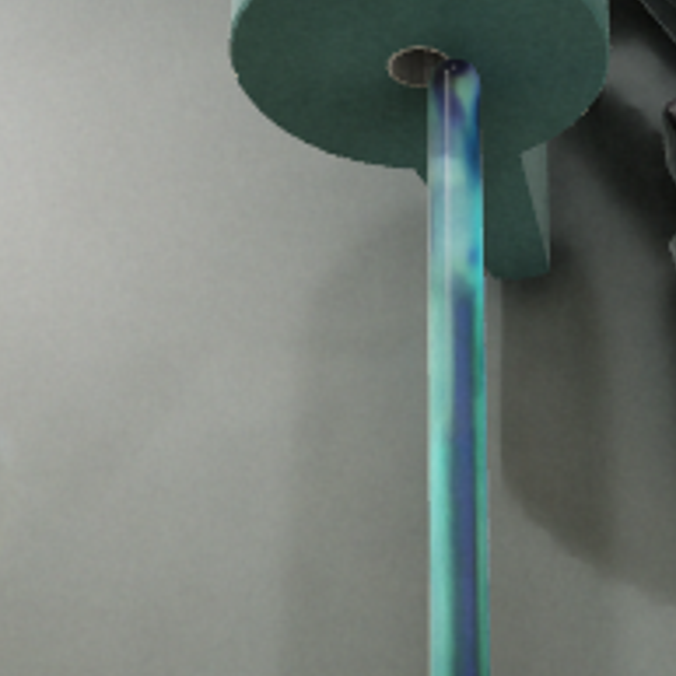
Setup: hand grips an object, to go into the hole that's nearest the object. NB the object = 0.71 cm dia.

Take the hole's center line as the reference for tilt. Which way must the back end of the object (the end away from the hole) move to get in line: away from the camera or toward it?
Toward it

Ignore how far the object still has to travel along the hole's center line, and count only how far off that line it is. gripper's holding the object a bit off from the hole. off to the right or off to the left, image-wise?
to the right

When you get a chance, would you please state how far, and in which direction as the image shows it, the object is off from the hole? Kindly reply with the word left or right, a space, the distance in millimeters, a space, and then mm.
right 5 mm
